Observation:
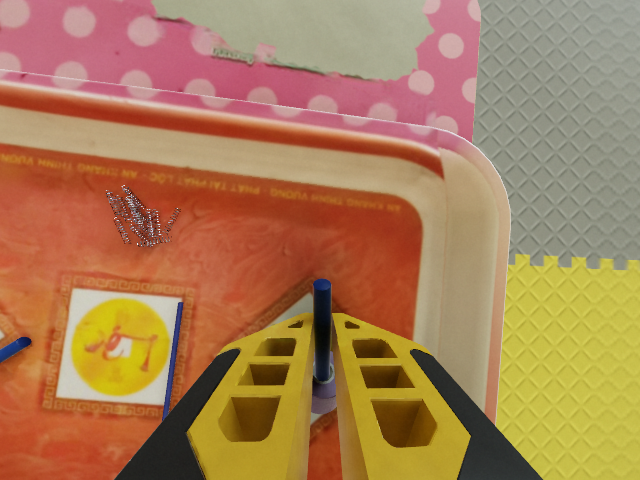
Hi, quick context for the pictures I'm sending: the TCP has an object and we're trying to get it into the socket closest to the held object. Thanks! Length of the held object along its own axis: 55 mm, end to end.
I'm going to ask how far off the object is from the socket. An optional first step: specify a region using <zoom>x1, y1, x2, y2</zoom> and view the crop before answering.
<zoom>260, 310, 360, 410</zoom>
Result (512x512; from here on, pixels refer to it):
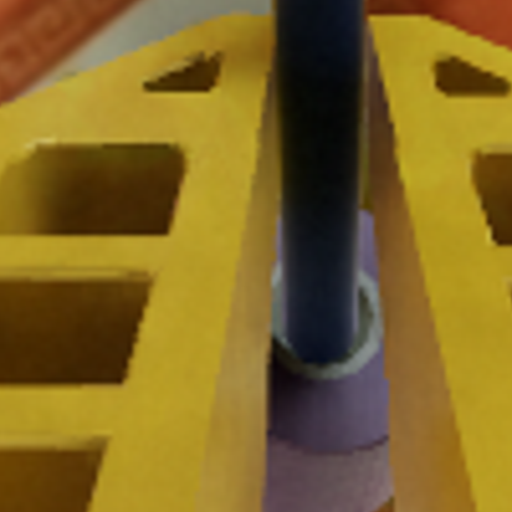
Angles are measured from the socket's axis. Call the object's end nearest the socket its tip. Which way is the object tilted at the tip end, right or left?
Right
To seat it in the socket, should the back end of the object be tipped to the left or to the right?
right
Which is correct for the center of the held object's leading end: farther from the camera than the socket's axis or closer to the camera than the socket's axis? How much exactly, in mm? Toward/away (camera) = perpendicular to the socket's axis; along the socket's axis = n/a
2.5 mm closer
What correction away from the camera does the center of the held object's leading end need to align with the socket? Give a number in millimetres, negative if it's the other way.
2.5
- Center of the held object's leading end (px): [320, 327]
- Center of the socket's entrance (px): [320, 311]
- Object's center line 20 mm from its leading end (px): [319, 188]
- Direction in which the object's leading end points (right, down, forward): [0.01, 0.88, 0.48]
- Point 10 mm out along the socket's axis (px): [334, 247]
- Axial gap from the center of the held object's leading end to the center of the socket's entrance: 1.6 mm
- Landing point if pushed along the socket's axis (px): [318, 337]
